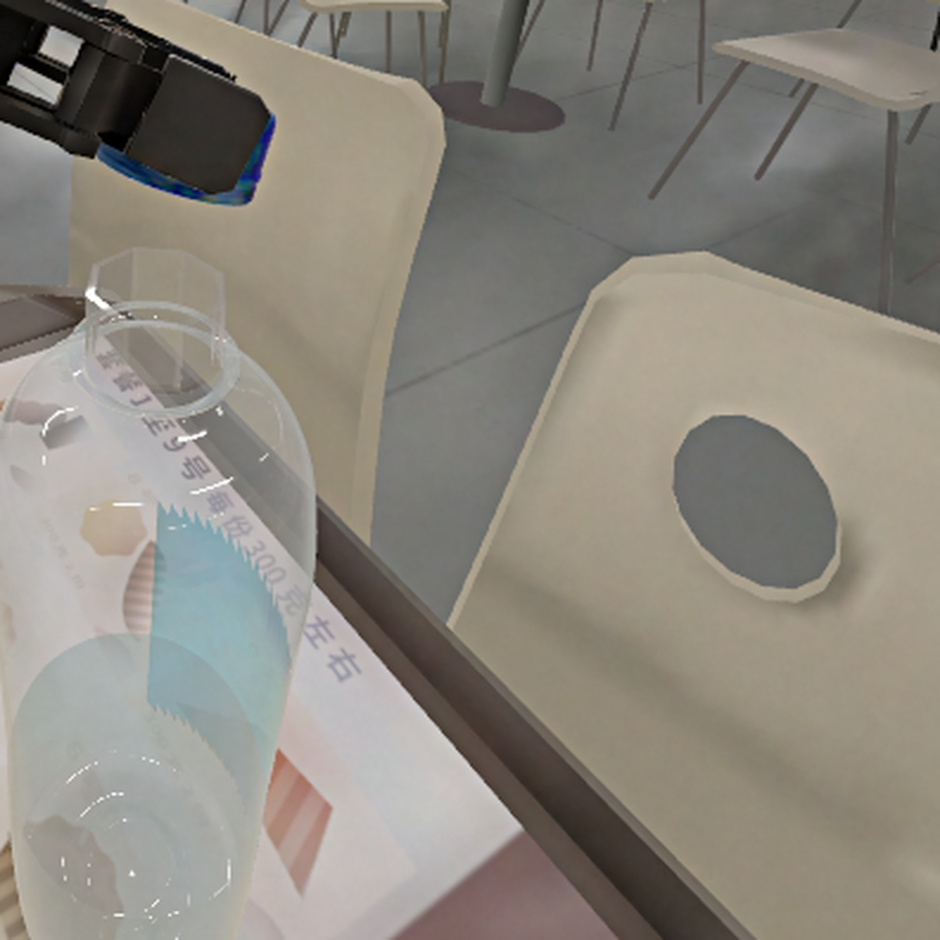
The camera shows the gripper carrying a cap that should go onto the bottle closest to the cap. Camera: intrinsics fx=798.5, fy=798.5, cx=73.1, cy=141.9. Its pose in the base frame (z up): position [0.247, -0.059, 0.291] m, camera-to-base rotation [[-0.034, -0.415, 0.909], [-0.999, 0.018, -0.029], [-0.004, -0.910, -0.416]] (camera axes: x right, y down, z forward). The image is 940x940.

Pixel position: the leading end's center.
[172, 175]
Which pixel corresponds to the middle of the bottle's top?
[156, 284]
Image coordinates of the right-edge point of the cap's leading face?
[251, 199]
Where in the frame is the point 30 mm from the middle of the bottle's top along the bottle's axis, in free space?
[163, 132]
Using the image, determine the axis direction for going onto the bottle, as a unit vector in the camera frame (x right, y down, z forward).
[0.00, 0.91, 0.42]
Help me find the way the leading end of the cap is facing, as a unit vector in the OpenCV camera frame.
[-0.27, 0.94, 0.20]
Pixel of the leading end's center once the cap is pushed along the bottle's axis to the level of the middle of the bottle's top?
[168, 236]
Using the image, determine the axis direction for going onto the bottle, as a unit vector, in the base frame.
[0.00, 0.00, -1.00]
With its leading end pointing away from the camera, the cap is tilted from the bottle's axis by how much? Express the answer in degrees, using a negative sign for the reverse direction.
-14
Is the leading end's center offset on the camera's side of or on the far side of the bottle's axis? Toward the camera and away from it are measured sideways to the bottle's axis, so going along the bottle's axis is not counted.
Far side
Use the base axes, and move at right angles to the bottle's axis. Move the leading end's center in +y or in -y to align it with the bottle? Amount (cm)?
0.5 cm +y
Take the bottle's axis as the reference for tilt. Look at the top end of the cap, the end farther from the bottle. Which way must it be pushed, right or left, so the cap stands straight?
Left
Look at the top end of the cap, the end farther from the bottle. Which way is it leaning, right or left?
Right
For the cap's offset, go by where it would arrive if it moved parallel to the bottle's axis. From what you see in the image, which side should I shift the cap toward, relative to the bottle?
The left
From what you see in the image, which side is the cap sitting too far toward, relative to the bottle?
The right
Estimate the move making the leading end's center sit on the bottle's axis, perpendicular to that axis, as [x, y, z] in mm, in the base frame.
[-16.3, 4.5, 0.0]
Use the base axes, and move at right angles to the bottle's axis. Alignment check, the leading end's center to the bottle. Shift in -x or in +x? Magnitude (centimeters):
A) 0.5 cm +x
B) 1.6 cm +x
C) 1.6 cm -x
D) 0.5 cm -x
C
